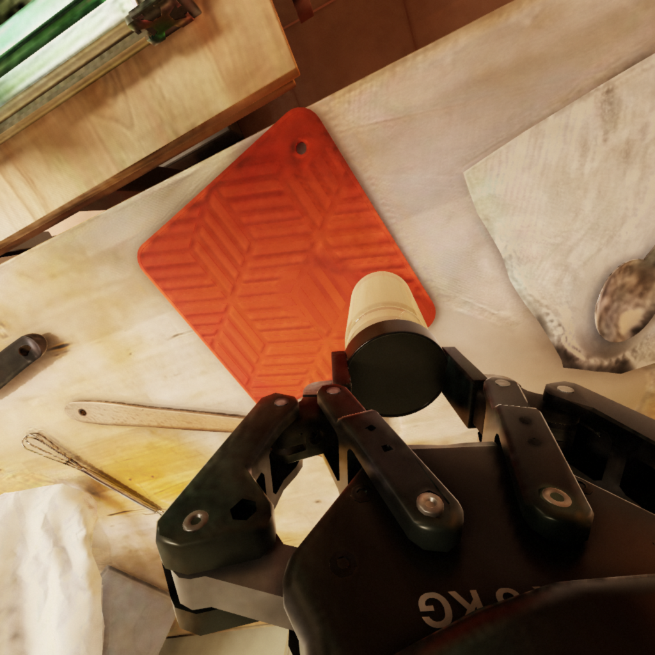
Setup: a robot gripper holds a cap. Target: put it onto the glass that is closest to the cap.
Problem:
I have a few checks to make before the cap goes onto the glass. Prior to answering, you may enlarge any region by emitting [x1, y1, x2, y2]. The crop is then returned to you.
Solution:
[260, 300, 450, 490]
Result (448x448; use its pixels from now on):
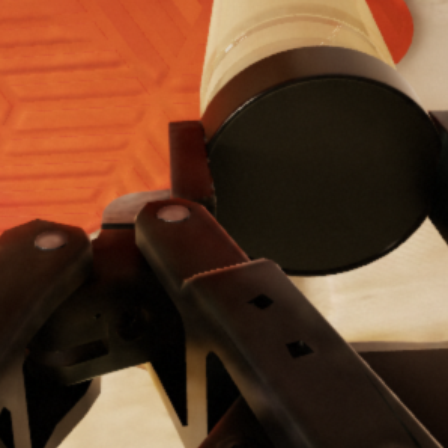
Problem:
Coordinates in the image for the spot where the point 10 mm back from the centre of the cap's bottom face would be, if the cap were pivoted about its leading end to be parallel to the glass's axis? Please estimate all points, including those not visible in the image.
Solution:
(312, 173)
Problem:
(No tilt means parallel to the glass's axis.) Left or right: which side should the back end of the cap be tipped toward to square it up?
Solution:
Left
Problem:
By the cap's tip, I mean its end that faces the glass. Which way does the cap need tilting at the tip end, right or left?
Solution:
Right
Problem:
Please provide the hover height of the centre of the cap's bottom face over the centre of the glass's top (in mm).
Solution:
8 mm
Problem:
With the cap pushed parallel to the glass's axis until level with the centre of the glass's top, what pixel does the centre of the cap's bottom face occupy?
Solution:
(306, 133)
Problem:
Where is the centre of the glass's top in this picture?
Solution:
(303, 132)
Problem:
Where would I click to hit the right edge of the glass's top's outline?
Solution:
(408, 119)
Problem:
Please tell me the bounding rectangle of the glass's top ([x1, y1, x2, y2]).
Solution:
[201, 37, 407, 219]
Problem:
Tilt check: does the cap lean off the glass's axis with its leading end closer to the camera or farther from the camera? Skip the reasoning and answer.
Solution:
Closer
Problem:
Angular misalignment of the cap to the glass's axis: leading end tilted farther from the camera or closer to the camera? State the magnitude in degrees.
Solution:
Closer, 8 degrees
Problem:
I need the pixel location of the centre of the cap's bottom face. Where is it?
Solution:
(309, 149)
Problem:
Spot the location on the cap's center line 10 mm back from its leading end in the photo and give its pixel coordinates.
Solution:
(318, 177)
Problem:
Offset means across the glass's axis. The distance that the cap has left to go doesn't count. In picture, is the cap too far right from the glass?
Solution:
Yes
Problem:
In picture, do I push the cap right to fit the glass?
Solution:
No
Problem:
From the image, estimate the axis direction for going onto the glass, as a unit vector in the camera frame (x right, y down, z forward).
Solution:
[0.11, -0.36, 0.93]
